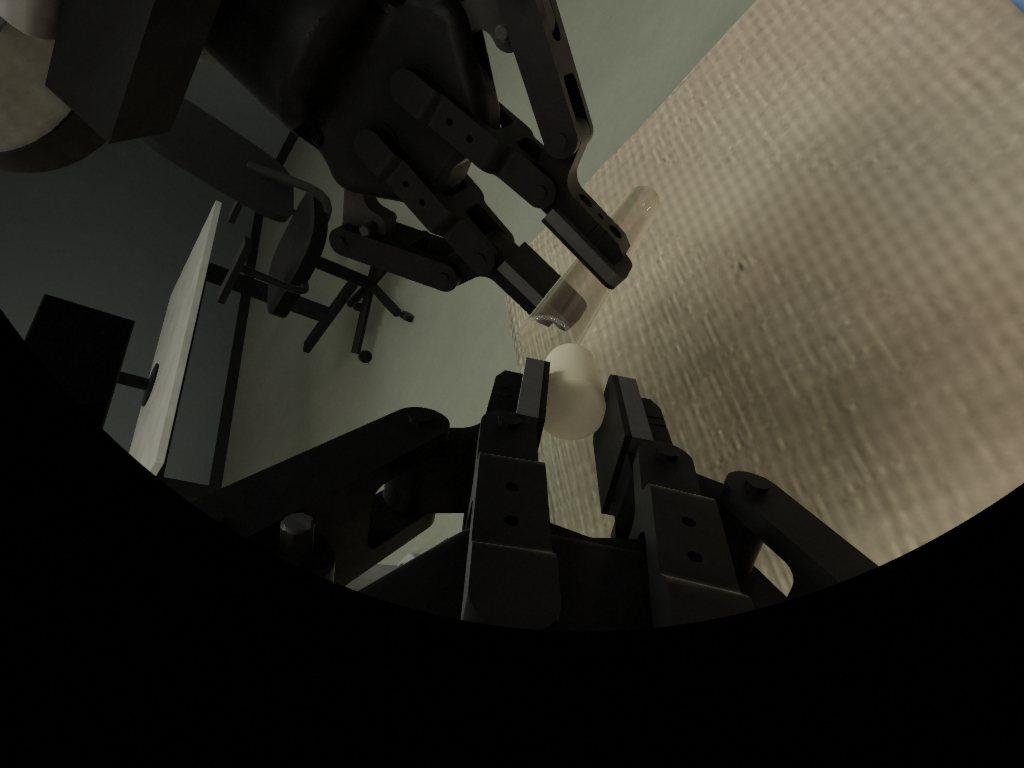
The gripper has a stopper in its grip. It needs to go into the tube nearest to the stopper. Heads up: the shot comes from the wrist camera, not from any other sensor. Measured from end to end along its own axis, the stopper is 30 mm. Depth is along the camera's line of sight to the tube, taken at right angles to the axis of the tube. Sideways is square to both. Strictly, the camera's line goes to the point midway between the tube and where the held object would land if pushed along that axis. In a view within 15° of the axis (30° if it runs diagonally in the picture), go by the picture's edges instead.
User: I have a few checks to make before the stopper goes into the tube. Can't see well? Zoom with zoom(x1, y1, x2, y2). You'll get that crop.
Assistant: zoom(490, 290, 670, 470)
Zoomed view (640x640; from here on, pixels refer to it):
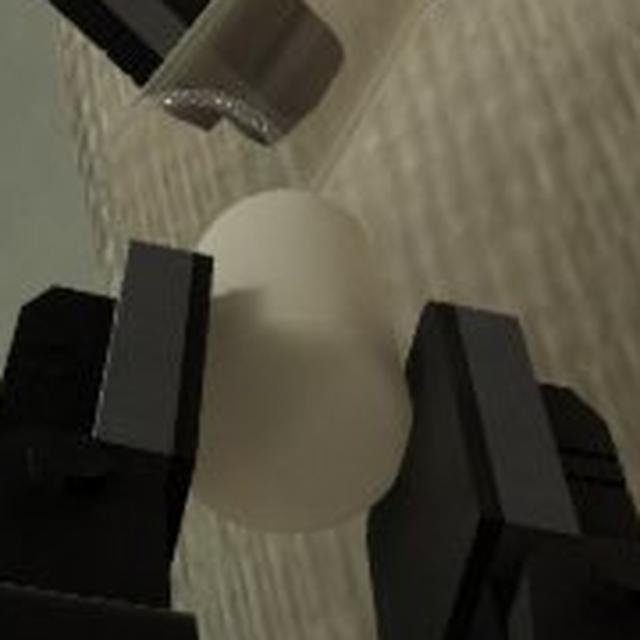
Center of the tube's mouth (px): [197, 195]
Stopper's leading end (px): [285, 270]
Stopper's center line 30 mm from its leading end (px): [287, 433]
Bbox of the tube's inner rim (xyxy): [105, 106, 290, 280]
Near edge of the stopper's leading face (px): [330, 195]
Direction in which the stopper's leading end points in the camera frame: [0.08, -0.44, 0.89]
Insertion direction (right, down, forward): [0.34, -0.47, 0.81]
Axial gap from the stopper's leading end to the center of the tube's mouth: 5.7 mm
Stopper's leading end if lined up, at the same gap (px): [178, 222]
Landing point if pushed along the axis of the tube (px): [302, 241]
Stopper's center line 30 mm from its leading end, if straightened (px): [185, 443]
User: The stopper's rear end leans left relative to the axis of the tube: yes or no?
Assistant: No
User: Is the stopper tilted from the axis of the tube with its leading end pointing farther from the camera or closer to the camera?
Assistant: Farther
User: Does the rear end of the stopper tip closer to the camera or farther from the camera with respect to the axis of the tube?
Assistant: Closer
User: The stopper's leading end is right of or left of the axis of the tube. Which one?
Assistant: Right
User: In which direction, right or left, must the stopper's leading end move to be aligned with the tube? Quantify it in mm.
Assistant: Left, 10.4 mm
